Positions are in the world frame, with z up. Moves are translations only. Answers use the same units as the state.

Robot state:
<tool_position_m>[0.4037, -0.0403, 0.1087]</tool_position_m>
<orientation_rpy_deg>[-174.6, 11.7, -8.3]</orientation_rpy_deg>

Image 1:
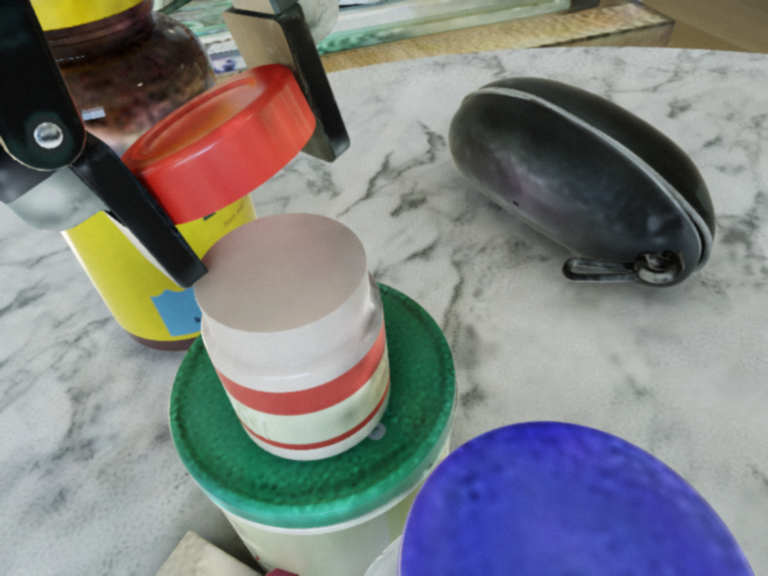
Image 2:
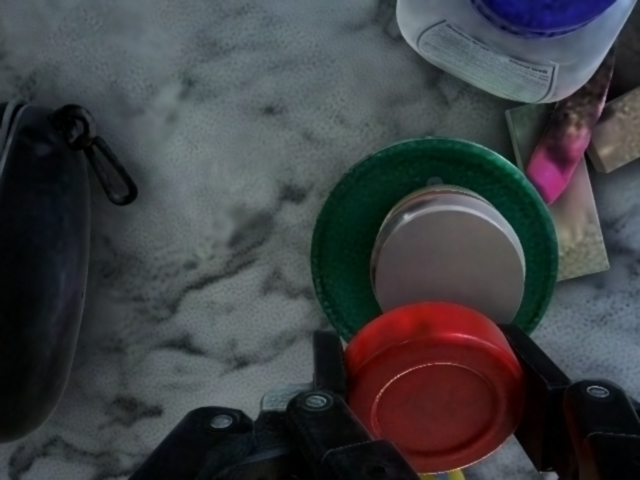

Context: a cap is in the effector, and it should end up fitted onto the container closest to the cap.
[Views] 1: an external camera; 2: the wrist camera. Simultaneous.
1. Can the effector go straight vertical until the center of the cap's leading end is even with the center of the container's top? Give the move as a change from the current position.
[0.0000, 0.0000, -0.0157]

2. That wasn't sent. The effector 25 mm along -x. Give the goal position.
[0.3787, -0.0403, 0.1087]
